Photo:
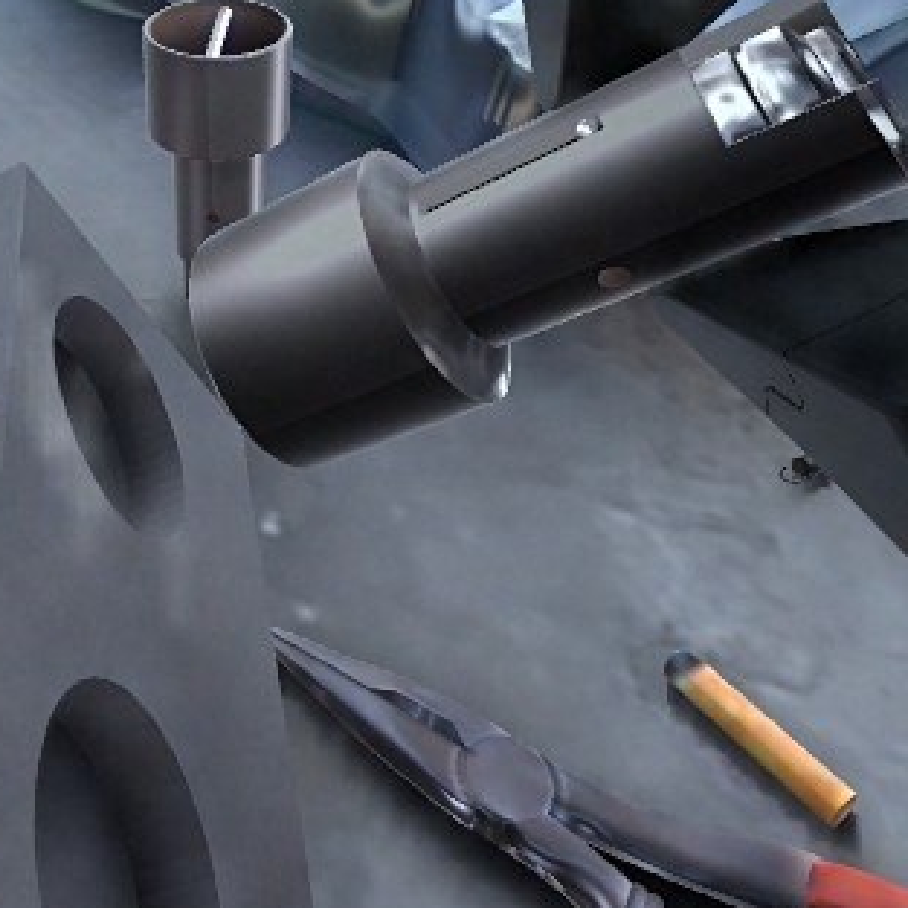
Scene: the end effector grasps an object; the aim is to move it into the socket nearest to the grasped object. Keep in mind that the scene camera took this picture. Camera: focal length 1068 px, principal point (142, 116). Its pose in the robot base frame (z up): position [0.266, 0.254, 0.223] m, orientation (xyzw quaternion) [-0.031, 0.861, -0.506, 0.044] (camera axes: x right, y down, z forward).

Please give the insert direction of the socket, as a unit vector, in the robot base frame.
[0.88, 0.09, -0.47]

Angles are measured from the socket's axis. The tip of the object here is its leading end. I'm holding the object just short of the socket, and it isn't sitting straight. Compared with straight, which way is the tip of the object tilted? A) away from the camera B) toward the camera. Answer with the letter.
A

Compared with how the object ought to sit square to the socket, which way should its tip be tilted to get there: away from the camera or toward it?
Toward it

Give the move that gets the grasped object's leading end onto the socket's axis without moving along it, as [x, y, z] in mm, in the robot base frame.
[0.7, 3.5, 2.0]

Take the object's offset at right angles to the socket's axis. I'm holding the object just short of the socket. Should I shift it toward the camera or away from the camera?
I should shift it toward the camera.

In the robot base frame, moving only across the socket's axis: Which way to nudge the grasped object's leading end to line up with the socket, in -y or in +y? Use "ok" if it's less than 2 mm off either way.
+y

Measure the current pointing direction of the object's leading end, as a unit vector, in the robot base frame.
[0.78, -0.13, -0.61]
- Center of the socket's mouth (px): (122, 412)
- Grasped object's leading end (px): (267, 346)
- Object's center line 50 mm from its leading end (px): (562, 214)
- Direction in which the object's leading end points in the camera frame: [-0.74, 0.46, 0.50]
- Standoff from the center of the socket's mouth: 25.4 mm
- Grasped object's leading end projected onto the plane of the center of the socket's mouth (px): (129, 406)
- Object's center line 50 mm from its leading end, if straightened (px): (571, 212)
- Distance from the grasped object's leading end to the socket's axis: 4.1 mm
